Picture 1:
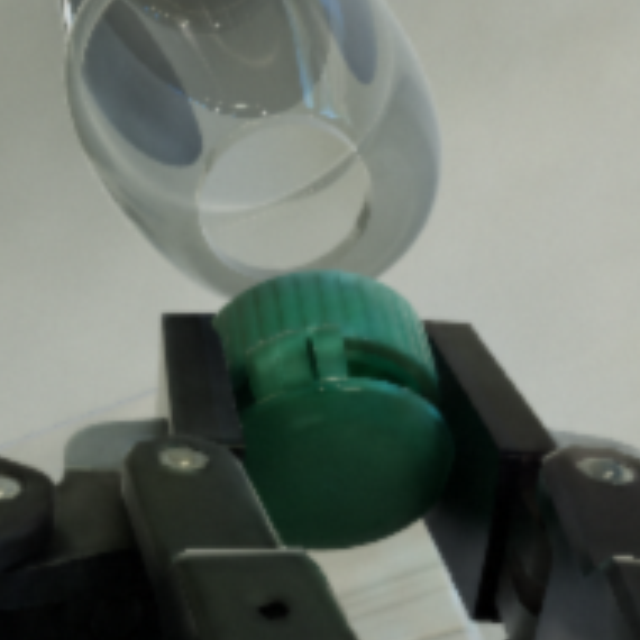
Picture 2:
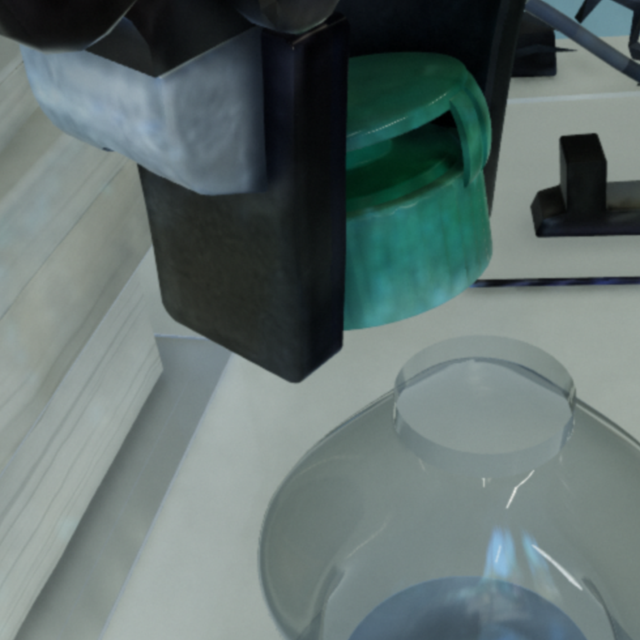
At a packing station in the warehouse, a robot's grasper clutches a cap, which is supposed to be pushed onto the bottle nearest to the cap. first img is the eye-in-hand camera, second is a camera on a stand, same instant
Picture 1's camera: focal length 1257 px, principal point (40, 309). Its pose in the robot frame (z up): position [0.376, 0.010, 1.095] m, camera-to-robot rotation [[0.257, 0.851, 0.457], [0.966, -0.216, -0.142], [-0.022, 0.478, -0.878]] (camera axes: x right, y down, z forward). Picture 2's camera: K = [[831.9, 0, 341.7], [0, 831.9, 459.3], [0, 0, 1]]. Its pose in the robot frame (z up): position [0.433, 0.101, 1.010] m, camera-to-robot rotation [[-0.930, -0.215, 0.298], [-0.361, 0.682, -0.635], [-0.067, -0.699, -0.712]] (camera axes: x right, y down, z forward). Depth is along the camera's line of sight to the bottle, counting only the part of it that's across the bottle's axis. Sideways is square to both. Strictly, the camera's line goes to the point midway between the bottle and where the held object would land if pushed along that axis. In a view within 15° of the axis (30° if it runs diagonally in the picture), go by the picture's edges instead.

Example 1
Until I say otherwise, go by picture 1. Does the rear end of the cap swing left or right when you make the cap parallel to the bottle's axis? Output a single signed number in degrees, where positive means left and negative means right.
-5
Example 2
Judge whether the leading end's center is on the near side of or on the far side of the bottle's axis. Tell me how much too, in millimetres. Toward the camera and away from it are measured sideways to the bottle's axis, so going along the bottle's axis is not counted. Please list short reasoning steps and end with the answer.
Picture 1: leading end at (309, 358), bottle at (280, 193)
Picture 2: leading end at (371, 268), bottle at (482, 414)
Let g be the gap along the axis, d the offset away from picture 1's camera, and s the offset to the right in picture 1
s ≈ -3.4 mm
In picture 1 it looks 21.6 mm out along the axis: 0.42 g + 0.91 d + 0.02 s = 21.6
In picture 2 it looks 17.1 mm out along the axis: 0.74 g + 0.06 d - 0.67 s = 17.1
Solving: g = 18.8 mm, d = 15.1 mm
Answer: 15.1 mm to the far side
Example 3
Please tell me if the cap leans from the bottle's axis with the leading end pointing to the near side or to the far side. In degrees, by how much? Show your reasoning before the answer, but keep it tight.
Leading end at (309, 358)
20 mm back along its center line: (332, 471)
If it were straight, that would be at (338, 446)
The difference has a component of 23.6 px to the far side
At about 6.92 px/mm, that's 23.6 / 6.92 = 3.4 mm
Its rear end leans asin(3.4 / 20) = 10° that way, so its leading end points to the near side
Answer: 10° to the near side
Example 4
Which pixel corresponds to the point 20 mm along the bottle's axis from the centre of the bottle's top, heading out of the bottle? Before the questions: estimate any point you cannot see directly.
(304, 257)
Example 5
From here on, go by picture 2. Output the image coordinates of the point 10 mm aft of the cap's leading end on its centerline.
(354, 189)
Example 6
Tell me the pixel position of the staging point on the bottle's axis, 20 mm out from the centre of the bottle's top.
(491, 286)
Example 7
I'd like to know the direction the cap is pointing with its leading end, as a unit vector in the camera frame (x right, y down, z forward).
[0.21, 0.77, 0.61]
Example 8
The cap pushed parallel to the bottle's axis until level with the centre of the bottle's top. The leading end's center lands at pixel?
(376, 385)
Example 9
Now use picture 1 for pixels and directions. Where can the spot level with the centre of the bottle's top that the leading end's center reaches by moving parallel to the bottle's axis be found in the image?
(288, 291)
